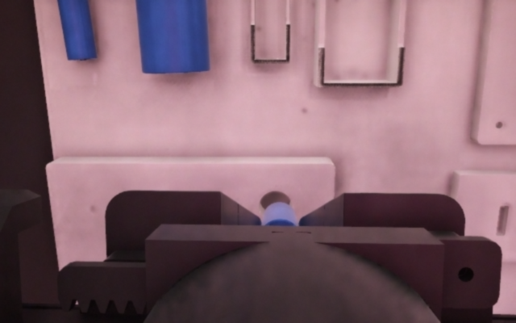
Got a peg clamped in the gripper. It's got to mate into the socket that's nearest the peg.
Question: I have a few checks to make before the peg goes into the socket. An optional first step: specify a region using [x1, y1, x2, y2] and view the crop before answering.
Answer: [230, 160, 330, 260]
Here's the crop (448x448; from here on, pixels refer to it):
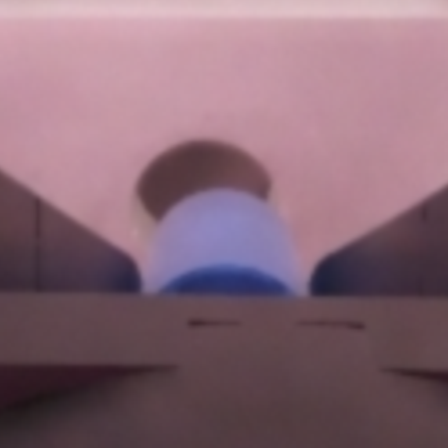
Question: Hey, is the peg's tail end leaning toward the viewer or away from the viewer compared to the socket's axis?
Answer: toward
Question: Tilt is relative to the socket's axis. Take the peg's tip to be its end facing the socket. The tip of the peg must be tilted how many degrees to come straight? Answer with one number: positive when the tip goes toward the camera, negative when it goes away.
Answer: +12°
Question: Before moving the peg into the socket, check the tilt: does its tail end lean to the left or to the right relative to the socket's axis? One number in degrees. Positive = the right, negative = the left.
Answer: 0
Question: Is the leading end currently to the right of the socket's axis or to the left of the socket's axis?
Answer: right
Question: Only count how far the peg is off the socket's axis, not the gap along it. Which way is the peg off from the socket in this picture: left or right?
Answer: right
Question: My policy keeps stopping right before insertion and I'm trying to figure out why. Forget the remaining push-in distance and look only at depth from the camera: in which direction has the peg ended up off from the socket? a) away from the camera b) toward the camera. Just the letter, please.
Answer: b
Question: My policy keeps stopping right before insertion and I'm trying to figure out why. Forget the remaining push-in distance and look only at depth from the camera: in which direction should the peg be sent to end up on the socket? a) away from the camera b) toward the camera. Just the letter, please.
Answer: a
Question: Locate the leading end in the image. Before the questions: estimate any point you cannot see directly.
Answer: (222, 262)
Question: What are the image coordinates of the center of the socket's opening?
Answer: (204, 211)
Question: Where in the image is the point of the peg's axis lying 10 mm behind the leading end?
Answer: (223, 278)
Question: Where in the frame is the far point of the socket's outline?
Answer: (207, 280)
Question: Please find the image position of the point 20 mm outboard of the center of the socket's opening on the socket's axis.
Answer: (206, 276)
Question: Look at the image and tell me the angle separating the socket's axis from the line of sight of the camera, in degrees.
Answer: 20
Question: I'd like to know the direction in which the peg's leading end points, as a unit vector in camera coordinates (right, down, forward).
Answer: [0.04, -0.03, 1.00]
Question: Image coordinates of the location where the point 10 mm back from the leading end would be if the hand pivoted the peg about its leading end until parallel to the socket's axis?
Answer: (224, 299)
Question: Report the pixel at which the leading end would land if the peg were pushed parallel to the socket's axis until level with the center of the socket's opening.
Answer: (219, 198)
